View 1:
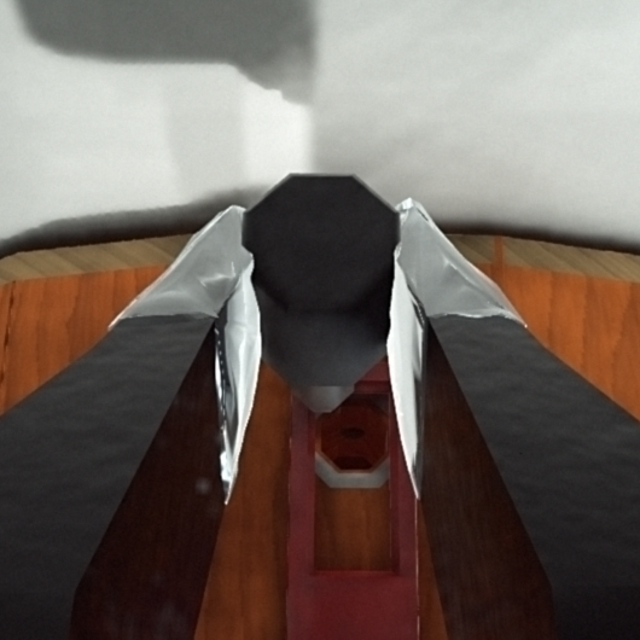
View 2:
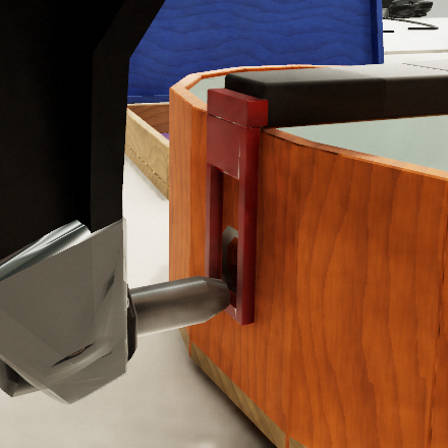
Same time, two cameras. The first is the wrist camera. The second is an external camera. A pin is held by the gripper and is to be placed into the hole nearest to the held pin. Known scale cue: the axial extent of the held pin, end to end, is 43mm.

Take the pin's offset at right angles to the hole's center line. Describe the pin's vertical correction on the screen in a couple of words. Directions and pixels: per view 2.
Move it up

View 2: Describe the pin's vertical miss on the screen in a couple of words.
Too far down
